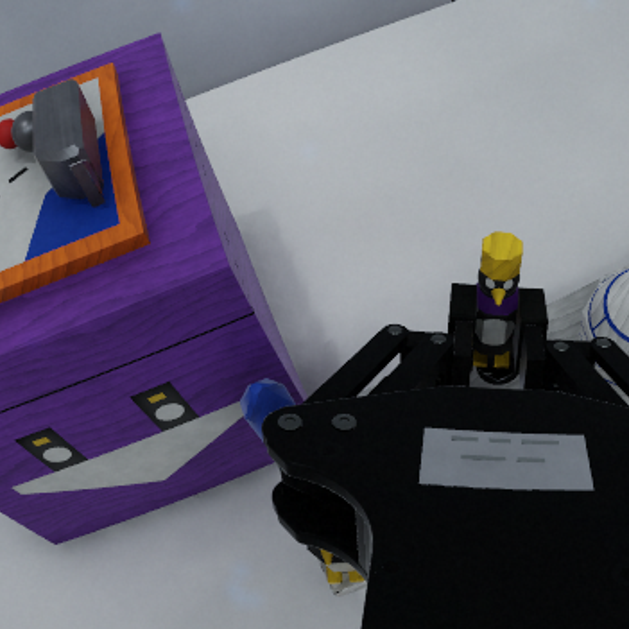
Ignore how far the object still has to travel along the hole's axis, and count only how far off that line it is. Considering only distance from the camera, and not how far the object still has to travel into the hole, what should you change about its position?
Move it farther from the camera
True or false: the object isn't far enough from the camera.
True
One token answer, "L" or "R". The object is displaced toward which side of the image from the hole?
L
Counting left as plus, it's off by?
3 mm
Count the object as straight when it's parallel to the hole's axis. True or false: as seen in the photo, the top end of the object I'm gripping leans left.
False
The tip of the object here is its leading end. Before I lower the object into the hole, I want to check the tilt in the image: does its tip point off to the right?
No
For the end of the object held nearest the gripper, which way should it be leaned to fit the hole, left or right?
left
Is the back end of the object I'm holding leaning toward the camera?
No.
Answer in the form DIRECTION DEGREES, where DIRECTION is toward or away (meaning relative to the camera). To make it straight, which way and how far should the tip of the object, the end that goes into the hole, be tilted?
away 9
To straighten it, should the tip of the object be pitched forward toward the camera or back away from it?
The tip should be pitched back away from the camera.
